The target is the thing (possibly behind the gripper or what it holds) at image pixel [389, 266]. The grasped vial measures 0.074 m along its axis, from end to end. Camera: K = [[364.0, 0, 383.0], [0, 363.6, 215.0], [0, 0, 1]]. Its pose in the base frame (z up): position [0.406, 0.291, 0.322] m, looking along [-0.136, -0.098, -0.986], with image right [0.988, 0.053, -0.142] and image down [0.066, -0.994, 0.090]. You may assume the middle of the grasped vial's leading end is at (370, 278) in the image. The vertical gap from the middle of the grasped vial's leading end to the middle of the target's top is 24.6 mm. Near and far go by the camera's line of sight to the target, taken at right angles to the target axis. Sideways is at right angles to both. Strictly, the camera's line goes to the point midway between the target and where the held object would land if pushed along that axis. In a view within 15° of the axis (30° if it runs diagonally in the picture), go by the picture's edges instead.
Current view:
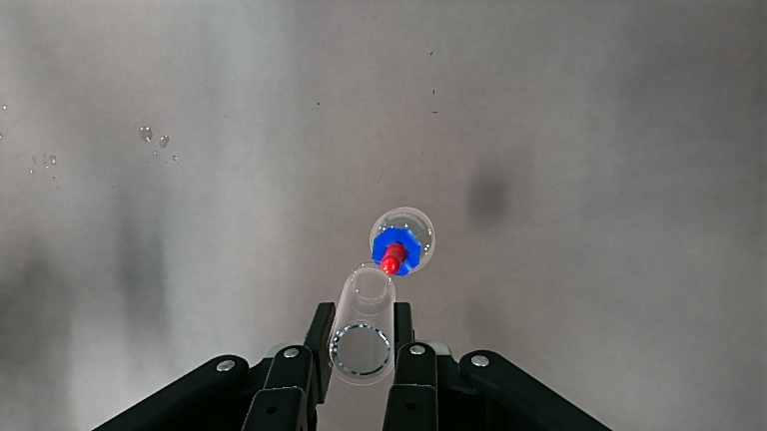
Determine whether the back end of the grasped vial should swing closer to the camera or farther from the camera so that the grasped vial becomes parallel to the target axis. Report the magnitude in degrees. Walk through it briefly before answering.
Leading end at (370, 278)
50 mm back along its center line: (365, 323)
If it were straight, that would be at (350, 308)
The difference has a component of 4.8 px farther from the camera
At about 2.2 px/mm, that's 4.8 / 2.2 = 2.2 mm
Its back end leans asin(2.2 / 50) = 3° that way, so its leading end points closer to the camera
So: Closer, 3 deg
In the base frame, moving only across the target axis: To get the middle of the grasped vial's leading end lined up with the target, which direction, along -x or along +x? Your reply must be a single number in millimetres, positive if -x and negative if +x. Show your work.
Move right ≈ 5.7 mm, along [0.88, -0.47, 0.00]
Move farther from the camera ≈ -4.8 mm, along [-0.47, -0.88, 0.00]
x: 5.7 × 0.88 + -4.8 × -0.47 = 7.3 mm
So: -7.3
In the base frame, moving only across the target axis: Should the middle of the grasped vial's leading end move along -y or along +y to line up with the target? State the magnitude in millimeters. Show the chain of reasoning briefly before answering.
Move right ≈ 5.7 mm, along [0.88, -0.47, 0.00]
Move farther from the camera ≈ -4.8 mm, along [-0.47, -0.88, 0.00]
y: 5.7 × -0.47 + -4.8 × -0.88 = 1.5 mm
So: +y, 1.5 mm
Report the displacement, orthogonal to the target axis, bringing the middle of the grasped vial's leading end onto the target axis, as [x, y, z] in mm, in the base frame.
[7.3, 1.6, 0.0]
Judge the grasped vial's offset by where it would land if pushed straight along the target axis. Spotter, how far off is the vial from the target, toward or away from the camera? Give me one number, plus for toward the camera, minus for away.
-4.8 mm
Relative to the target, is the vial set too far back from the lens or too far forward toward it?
Too far back from the lens, 4.8 mm.
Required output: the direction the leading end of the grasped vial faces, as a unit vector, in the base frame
[-0.13, 0.12, -0.98]
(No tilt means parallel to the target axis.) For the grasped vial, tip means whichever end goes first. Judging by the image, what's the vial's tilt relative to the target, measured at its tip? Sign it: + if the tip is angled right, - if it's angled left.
-10°
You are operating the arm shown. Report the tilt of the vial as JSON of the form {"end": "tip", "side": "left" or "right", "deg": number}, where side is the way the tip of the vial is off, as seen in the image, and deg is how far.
{"end": "tip", "side": "left", "deg": 10}
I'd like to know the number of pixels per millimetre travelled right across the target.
1.6
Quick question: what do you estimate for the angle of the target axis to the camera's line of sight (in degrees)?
15 deg
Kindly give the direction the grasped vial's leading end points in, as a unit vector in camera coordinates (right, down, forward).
[0.01, -0.22, 0.98]
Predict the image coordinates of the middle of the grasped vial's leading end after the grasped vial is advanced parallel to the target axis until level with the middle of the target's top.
(377, 268)
